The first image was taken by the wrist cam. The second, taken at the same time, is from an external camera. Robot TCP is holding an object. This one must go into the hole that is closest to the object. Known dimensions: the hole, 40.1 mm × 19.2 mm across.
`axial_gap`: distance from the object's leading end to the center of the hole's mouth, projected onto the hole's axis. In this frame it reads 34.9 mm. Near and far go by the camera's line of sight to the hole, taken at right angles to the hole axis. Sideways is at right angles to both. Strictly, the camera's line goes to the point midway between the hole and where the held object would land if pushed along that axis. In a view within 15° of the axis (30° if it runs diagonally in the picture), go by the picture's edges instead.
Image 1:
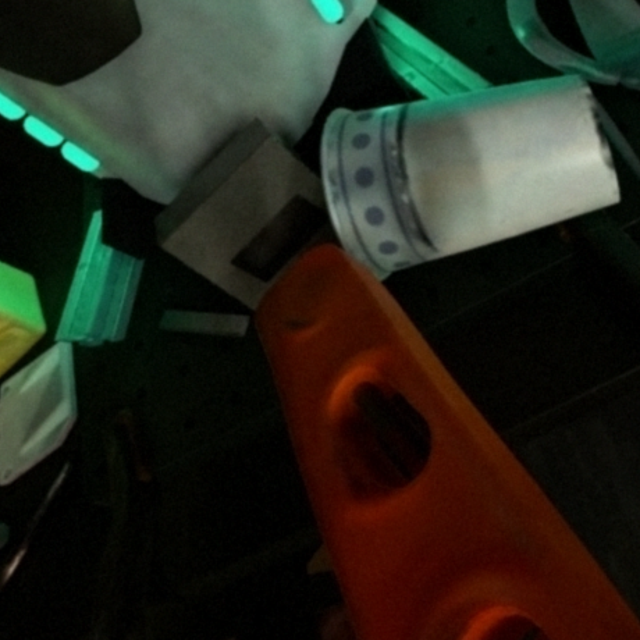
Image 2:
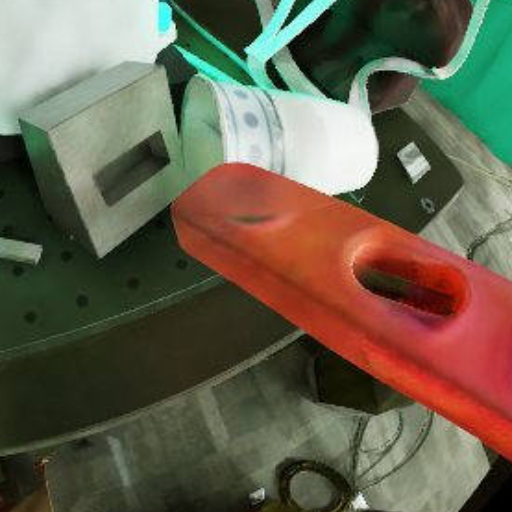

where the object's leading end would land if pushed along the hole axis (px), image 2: (135, 166)
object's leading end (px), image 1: (305, 280)
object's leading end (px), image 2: (198, 196)
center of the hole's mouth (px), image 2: (134, 168)

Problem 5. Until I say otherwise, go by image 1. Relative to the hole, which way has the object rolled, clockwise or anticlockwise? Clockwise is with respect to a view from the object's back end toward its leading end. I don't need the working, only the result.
clockwise

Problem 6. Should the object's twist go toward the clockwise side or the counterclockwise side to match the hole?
counterclockwise

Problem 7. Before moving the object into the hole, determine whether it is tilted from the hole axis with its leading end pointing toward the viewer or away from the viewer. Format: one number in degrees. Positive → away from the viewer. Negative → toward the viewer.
-1
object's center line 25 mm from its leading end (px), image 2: (256, 226)
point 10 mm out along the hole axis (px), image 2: (150, 175)

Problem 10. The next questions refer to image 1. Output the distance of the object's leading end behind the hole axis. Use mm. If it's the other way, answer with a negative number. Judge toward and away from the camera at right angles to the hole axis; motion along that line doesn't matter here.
-0.5
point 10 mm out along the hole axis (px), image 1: (287, 250)
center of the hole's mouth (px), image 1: (281, 239)
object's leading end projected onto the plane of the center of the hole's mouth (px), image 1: (281, 237)
